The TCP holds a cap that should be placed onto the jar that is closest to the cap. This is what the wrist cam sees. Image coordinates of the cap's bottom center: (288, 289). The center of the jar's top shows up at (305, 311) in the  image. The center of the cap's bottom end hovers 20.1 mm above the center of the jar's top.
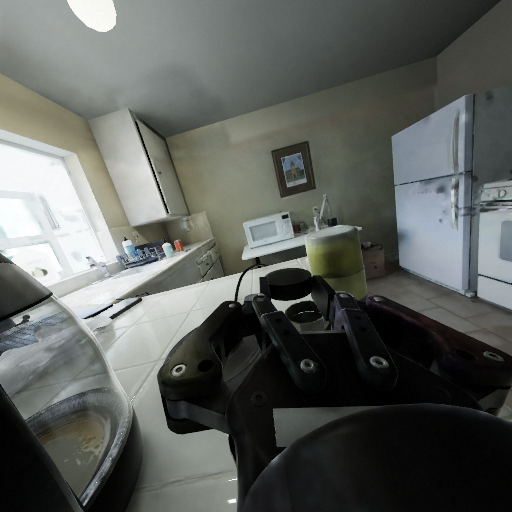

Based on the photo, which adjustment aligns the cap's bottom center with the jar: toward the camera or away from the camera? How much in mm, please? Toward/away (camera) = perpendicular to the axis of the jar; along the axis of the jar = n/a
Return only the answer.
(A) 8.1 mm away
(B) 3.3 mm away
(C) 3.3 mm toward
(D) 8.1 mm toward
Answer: D
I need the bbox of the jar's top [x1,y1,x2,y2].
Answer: [284, 300, 327, 324]
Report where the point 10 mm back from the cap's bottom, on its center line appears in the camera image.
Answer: (287, 279)
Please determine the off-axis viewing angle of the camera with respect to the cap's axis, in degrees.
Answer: 65°
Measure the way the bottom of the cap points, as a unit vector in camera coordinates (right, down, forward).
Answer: [0.17, 0.96, 0.24]
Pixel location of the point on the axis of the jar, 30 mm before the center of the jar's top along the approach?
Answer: (298, 281)
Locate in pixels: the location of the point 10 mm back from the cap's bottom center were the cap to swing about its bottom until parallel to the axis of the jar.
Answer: (286, 280)
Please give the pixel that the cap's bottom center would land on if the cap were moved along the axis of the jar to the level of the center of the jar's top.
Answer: (292, 308)
